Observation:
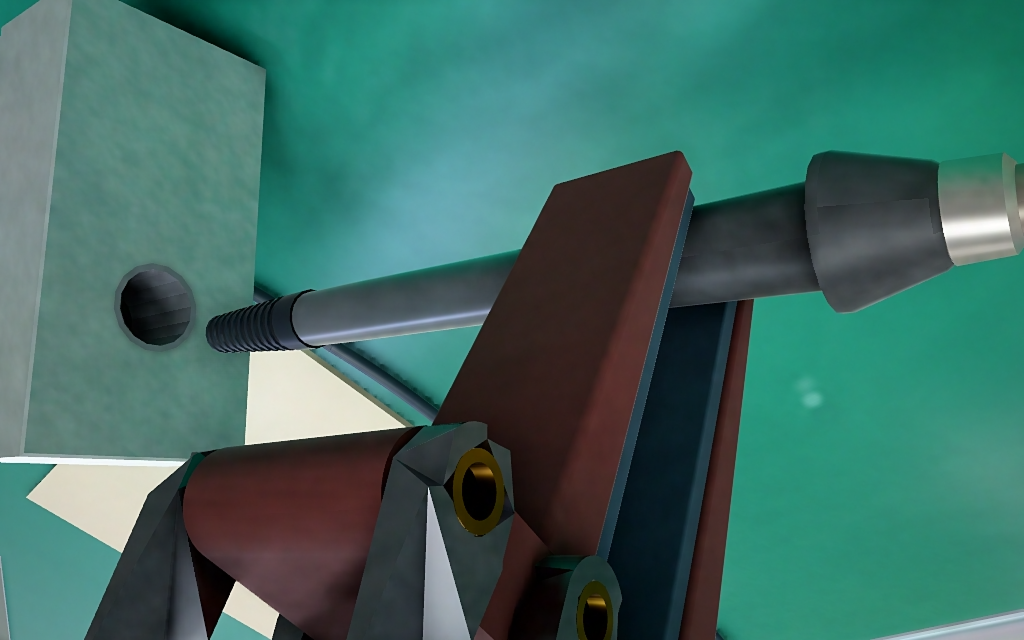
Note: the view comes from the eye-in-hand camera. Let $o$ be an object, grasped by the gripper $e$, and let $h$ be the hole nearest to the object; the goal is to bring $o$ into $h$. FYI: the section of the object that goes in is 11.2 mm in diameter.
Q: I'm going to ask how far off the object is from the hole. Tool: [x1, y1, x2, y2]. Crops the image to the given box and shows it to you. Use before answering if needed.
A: [30, 180, 330, 480]
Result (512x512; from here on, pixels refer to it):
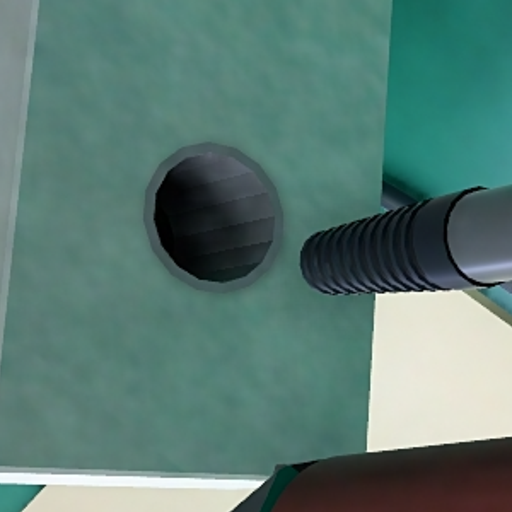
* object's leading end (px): (324, 263)
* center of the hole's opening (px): (216, 217)
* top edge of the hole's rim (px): (201, 152)
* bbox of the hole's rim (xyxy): [154, 154, 274, 281]
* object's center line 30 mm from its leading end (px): (478, 237)
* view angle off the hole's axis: 32°
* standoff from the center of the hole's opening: 14.2 mm
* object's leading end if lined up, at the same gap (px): (279, 203)
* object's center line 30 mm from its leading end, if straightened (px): (479, 234)
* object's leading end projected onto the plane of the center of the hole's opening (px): (261, 275)
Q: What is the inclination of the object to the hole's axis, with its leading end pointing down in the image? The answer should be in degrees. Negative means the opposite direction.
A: -1
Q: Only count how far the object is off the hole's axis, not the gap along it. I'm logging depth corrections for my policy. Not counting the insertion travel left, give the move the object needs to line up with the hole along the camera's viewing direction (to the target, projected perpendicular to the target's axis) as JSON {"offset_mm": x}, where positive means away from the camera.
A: {"offset_mm": -4.5}
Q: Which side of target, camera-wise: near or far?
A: Far.
